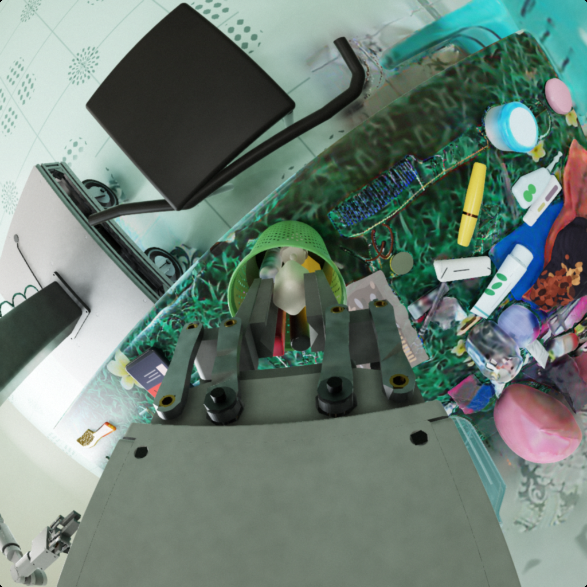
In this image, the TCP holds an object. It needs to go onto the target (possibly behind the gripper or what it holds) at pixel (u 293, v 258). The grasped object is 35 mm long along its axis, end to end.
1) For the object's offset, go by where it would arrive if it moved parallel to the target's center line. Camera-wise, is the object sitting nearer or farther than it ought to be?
farther
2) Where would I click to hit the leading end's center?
(292, 276)
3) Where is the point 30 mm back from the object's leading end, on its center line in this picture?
(291, 296)
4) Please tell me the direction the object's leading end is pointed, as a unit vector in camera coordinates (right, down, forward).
[0.00, -0.48, 0.88]
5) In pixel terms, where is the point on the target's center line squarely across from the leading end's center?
(292, 273)
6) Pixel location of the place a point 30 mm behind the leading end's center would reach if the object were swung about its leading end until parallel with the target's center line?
(291, 293)
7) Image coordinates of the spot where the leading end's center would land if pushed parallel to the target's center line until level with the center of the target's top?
(292, 260)
